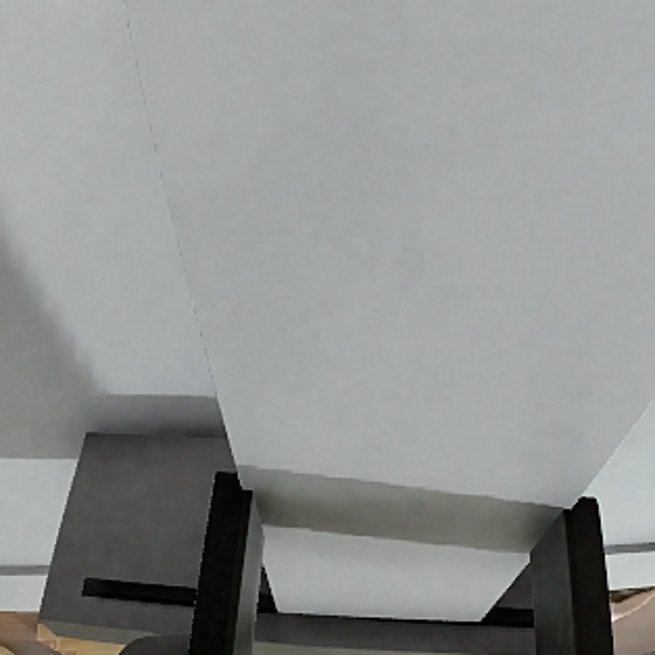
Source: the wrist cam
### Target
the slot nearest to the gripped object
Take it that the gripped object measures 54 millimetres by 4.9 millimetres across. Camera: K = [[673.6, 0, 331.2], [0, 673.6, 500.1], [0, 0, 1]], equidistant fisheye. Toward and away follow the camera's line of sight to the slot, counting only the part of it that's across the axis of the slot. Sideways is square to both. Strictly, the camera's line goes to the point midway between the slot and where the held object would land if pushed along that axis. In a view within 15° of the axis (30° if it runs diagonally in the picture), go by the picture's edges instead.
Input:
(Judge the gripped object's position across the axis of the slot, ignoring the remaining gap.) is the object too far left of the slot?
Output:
yes

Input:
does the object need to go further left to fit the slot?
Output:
no

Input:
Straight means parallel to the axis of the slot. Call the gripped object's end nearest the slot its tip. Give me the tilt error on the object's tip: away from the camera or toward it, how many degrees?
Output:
Away from the camera, 4°
